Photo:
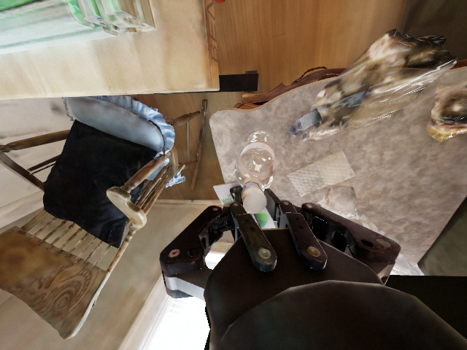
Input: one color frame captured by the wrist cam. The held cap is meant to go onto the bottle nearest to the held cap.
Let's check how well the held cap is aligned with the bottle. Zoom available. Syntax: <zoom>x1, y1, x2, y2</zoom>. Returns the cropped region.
<zoom>200, 130, 300, 230</zoom>
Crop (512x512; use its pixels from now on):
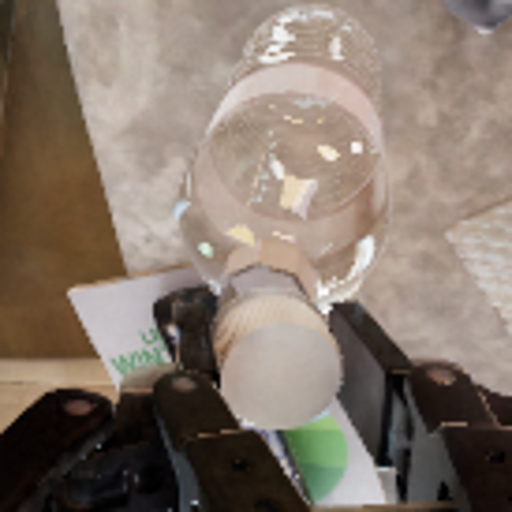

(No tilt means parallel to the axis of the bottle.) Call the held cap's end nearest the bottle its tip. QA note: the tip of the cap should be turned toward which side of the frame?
Right

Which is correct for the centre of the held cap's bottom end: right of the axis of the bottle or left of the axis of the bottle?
Right

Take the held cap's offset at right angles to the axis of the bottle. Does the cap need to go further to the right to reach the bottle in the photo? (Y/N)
N

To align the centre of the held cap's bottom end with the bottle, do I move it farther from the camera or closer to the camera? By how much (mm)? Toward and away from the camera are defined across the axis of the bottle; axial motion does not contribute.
5.8 mm closer

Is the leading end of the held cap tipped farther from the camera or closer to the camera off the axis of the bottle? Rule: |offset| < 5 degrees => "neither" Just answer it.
Farther

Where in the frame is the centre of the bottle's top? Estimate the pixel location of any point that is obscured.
(263, 304)

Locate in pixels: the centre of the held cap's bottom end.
(268, 345)

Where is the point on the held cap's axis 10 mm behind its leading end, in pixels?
(276, 365)

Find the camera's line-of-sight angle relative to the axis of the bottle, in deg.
37

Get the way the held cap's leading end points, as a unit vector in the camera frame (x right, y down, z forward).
[-0.04, -0.30, 0.95]

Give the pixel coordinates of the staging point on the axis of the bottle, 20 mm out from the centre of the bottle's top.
(253, 356)

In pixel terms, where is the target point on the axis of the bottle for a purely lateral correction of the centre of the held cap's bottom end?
(259, 324)

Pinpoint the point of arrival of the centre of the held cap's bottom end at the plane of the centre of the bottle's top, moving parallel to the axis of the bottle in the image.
(271, 324)
